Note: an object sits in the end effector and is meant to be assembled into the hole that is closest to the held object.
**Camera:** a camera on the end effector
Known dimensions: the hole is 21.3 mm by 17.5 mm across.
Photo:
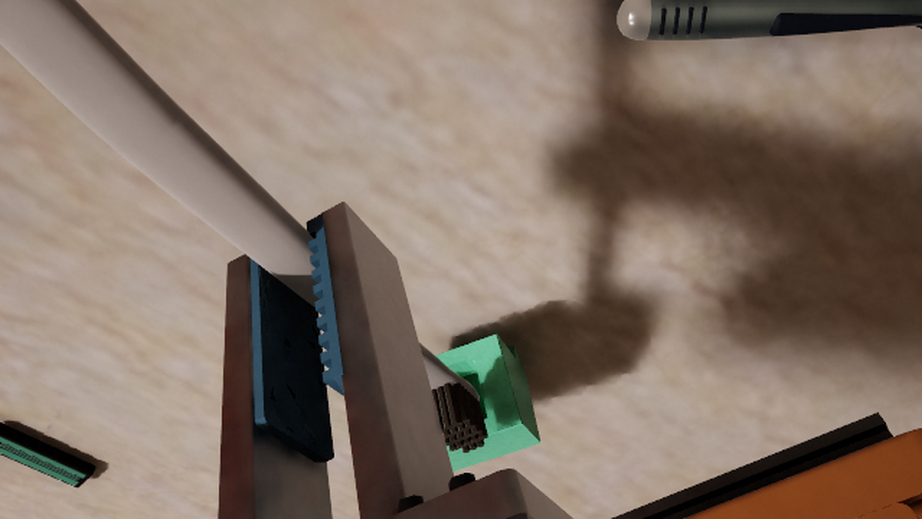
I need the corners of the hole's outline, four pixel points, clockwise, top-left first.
x=425, y=373, x=473, y=356, x=489, y=417, x=438, y=434
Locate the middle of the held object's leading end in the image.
x=471, y=426
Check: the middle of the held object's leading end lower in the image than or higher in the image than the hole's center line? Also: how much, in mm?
lower, 12 mm
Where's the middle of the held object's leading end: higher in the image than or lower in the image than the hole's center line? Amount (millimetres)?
lower, 12 mm
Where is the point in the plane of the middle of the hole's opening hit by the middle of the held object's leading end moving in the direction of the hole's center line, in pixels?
x=477, y=431
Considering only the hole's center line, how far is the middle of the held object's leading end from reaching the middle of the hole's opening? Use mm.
7 mm
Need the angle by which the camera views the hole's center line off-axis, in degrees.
24 deg
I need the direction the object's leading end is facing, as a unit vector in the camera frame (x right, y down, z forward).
[0.42, 0.54, 0.73]
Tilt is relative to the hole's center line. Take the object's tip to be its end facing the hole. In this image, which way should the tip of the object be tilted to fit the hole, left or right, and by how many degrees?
Left, 7 degrees
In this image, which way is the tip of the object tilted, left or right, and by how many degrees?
Right, 7 degrees
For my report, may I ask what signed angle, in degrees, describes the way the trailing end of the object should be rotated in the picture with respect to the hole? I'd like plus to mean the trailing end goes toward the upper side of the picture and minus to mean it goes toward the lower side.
-8°
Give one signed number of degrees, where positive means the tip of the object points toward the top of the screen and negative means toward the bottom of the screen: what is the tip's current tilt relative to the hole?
-8
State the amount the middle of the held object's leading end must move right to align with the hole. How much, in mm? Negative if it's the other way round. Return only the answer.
-7
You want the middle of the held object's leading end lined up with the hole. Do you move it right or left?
left
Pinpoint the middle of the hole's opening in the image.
x=456, y=395
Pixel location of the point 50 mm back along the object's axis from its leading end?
x=391, y=356
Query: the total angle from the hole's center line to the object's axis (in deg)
11 deg
